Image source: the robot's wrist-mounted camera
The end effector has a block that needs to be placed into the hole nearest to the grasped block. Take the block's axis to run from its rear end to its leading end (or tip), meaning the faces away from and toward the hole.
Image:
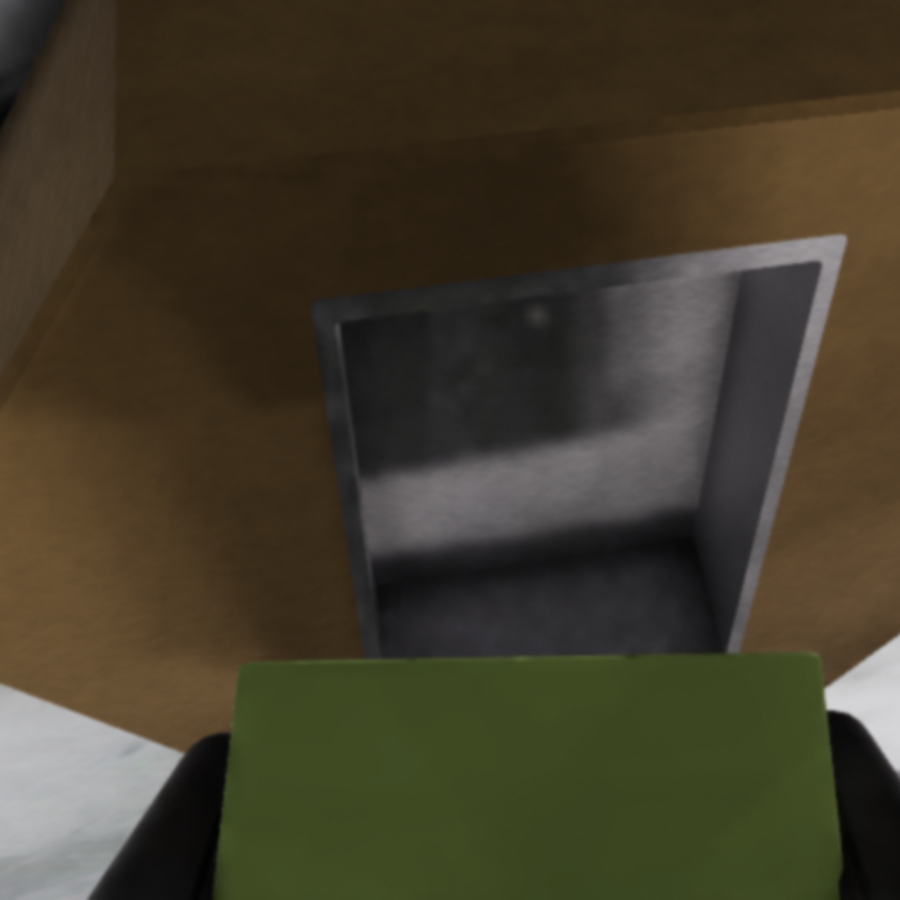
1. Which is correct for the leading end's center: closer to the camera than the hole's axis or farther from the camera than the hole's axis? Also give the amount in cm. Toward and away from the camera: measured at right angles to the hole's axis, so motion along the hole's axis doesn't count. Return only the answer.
Closer, 0.41 cm

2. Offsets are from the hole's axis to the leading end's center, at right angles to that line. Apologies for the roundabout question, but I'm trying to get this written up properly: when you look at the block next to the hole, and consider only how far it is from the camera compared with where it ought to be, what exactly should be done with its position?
Move it farther from the camera

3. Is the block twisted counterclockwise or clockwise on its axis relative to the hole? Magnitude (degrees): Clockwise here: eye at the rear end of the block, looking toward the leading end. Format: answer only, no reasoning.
Counterclockwise, 2°

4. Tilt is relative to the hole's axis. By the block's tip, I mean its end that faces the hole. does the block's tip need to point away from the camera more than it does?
yes

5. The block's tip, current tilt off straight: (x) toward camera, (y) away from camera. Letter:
x

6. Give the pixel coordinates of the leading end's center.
(535, 808)

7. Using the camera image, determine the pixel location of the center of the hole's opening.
(570, 527)

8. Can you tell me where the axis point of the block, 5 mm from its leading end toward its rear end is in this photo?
(535, 884)

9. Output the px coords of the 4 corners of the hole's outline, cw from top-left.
(334, 322), (823, 259), (724, 661), (388, 718)

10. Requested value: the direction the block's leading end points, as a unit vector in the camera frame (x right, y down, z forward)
[-0.03, -0.81, 0.59]

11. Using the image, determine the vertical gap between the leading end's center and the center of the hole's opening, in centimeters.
2.31 cm

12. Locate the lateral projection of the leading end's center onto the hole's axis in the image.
(626, 808)
